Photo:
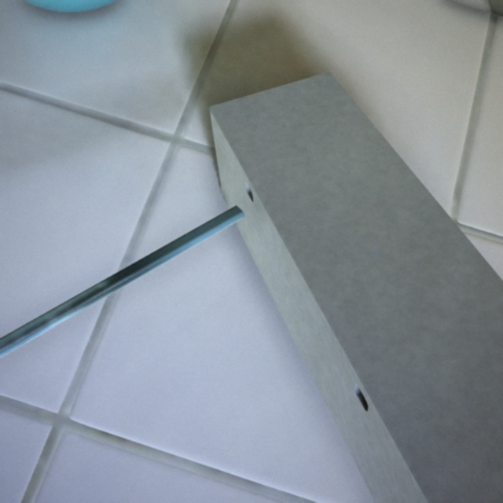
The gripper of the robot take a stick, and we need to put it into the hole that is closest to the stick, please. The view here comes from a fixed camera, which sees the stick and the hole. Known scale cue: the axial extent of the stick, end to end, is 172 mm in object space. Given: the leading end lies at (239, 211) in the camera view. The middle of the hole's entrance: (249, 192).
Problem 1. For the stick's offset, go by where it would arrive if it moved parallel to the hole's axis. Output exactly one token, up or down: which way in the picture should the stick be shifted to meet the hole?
up
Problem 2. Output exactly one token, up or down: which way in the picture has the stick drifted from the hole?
down
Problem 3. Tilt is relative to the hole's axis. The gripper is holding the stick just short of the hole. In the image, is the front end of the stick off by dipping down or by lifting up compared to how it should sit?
up
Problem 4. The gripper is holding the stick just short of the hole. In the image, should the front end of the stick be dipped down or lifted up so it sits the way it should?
down
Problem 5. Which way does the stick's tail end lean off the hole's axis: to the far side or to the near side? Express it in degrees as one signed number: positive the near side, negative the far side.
14
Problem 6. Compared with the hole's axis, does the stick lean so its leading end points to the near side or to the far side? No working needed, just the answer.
far side
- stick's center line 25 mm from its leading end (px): (168, 252)
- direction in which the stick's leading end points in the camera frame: [0.79, -0.48, 0.38]
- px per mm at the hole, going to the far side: 0.7
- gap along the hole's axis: 4.8 mm
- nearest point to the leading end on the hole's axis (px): (234, 197)
